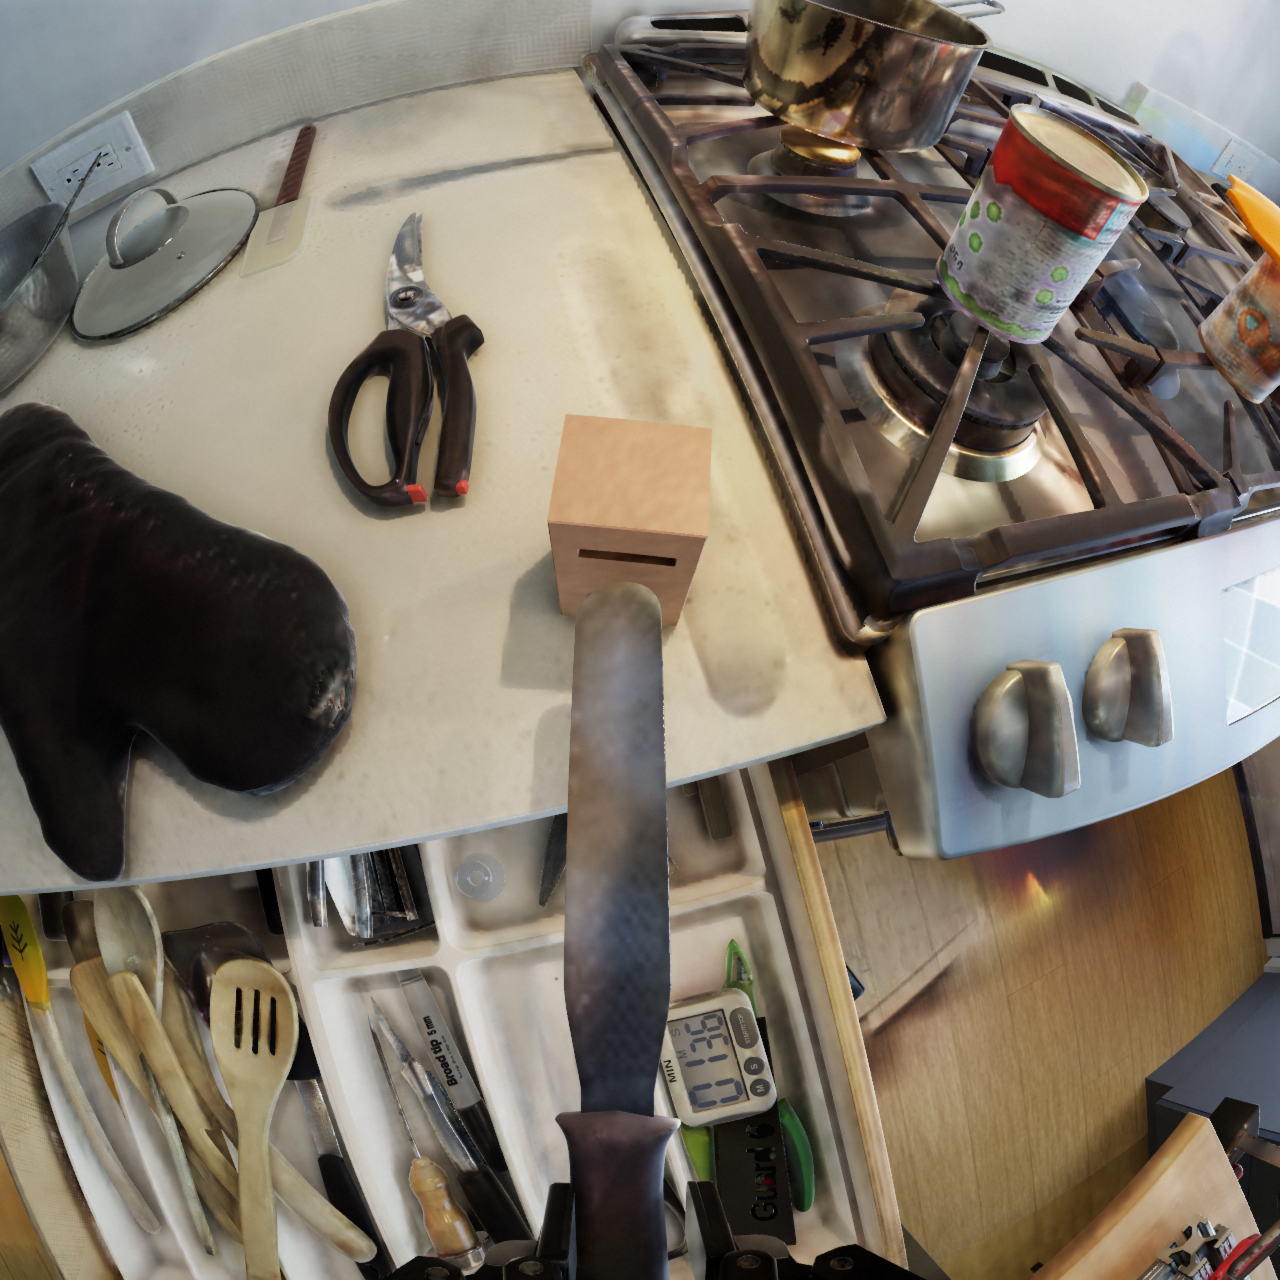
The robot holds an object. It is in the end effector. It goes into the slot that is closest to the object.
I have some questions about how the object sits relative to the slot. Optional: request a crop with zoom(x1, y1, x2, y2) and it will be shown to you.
zoom(400, 520, 810, 930)
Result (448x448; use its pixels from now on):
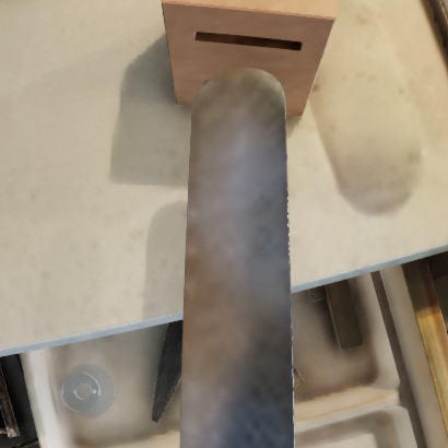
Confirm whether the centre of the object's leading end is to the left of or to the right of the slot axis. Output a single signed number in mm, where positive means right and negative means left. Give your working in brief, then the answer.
Leading end at (237, 69), slot at (248, 40)
Gap along the axis ≈ 10.5 mm
Pushed straight in, it lands at (241, 36)
Its miss has a component of 7.4 px left
Scale that way ≈ 3.43 px/mm
Offset = 7.4 / 3.43 = 2.2 mm
=> -2.2
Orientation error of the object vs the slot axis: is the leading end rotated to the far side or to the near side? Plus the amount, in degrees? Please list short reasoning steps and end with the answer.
If it were straight, the object would be seen about 67° from end-on
It's seen about 59° from end-on
Its back end leans 67 - 59 = 8° to the near side, so its leading end points to the far side
=> far side, 8 deg
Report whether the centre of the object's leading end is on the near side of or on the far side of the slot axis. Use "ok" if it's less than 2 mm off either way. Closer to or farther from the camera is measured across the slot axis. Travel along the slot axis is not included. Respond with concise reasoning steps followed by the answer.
Leading end at (237, 69), slot at (248, 40)
Gap along the axis ≈ 10.5 mm
Pushed straight in, it lands at (241, 36)
Its miss has a component of 3.8 px to the near side
Scale that way ≈ 1.48 px/mm
Offset = 3.8 / 1.48 = 2.6 mm
=> near side
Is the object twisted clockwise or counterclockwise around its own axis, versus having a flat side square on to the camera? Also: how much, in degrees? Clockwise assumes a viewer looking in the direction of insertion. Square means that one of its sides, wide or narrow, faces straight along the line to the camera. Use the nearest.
counterclockwise, 13 deg
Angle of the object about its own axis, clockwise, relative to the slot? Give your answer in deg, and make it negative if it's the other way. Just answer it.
-15
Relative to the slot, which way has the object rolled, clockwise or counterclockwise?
counterclockwise
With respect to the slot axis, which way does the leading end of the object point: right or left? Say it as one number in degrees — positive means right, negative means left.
-5
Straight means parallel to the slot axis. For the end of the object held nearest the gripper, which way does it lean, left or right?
right
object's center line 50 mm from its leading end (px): (238, 239)
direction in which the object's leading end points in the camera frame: [-0.02, -0.90, 0.43]
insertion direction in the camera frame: [0.08, -0.95, 0.31]
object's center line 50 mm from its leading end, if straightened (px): (220, 243)
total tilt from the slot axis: 9 deg
